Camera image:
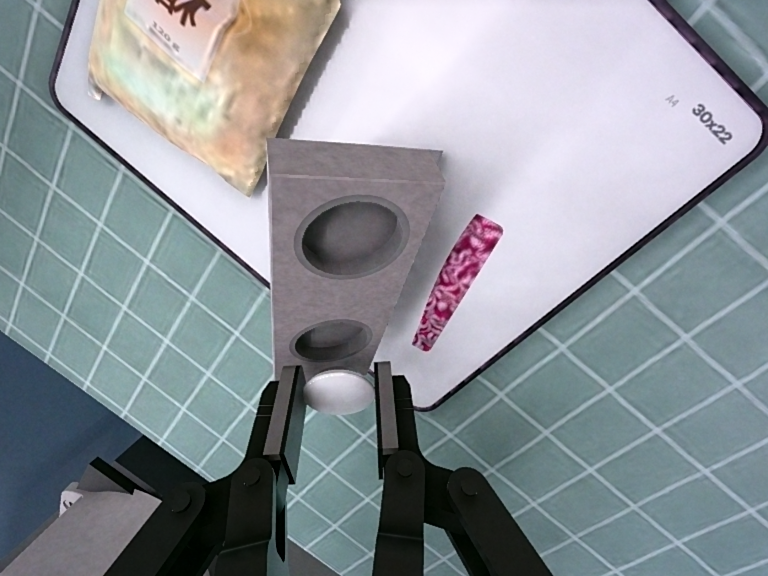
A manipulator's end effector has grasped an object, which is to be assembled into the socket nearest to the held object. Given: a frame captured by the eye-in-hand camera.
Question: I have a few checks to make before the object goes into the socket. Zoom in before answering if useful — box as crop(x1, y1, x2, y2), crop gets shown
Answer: crop(240, 290, 400, 450)
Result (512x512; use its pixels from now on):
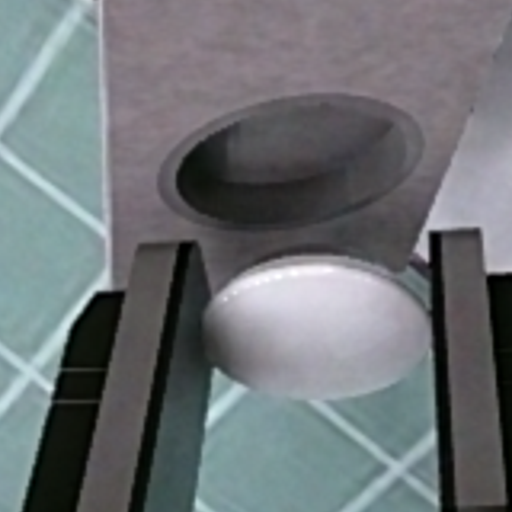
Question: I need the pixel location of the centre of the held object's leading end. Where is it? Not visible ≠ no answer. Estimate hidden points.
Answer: (319,287)
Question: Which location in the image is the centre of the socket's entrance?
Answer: (294,168)
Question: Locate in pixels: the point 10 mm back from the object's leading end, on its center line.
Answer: (316,356)
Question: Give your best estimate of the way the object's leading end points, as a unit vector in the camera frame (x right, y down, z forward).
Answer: [-0.05, -0.67, 0.74]
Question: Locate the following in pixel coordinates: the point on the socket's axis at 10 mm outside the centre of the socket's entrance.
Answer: (305,237)
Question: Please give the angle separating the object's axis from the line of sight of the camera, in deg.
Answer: 55.9°
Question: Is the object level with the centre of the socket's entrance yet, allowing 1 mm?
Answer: no
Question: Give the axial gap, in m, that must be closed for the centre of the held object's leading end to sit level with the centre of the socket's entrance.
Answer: 0.0132 m
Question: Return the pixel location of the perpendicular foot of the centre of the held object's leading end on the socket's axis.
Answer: (309,260)
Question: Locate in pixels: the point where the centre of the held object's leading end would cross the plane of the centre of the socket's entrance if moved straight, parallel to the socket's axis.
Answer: (304,197)
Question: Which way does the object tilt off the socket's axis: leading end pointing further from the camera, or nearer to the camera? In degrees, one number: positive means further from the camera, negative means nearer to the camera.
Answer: 11.5
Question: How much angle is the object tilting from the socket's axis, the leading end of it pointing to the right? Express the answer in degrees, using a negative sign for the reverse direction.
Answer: 10.4
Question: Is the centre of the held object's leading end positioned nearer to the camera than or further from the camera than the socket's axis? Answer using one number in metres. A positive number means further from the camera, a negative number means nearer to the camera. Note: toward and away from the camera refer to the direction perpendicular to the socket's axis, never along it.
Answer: 0.0086
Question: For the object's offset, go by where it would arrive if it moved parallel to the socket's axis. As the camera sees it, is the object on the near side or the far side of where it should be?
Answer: the far side
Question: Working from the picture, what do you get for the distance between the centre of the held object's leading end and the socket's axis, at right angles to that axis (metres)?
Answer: 0.0086 m
